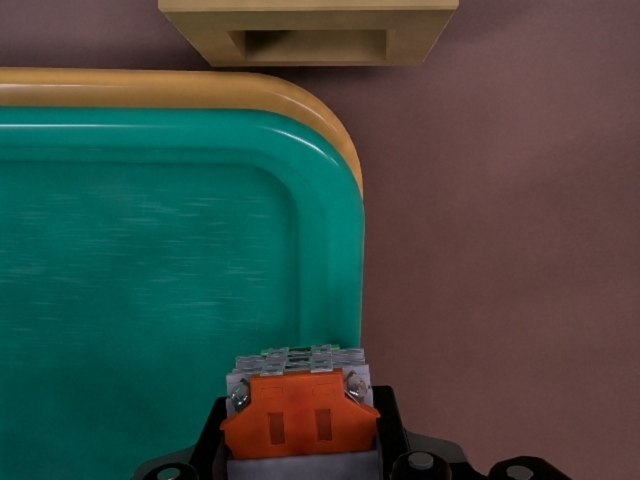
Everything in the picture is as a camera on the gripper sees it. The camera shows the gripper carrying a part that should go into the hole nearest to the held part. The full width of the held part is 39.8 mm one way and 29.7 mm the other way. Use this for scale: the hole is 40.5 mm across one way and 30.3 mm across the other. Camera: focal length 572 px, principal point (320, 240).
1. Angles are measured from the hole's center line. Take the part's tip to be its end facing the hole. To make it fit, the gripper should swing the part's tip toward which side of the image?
Right
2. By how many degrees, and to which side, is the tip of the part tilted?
4° to the left
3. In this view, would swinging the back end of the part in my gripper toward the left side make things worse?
No
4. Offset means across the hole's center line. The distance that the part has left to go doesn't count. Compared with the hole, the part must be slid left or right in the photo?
Right
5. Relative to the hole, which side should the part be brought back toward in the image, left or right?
Right
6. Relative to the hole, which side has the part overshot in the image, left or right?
Left
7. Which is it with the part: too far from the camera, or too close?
Too close to the camera, 2 mm.
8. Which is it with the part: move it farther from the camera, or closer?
Move it farther from the camera, 2 mm.
